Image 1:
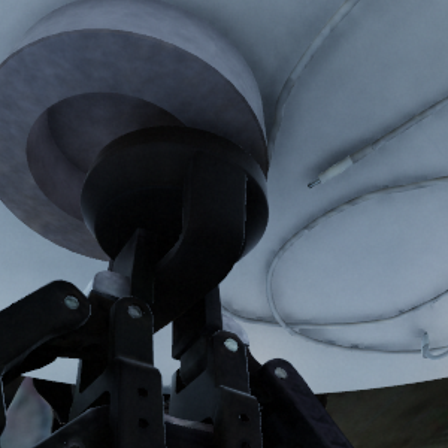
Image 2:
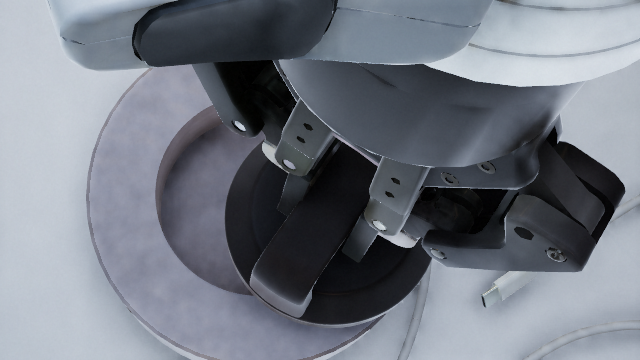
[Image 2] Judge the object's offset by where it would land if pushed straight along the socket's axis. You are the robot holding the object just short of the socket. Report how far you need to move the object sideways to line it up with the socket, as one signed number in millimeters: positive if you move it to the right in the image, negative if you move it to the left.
-25.6 mm
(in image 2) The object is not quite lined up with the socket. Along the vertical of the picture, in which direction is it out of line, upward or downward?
Downward
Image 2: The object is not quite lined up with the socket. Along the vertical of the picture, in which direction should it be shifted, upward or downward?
Upward
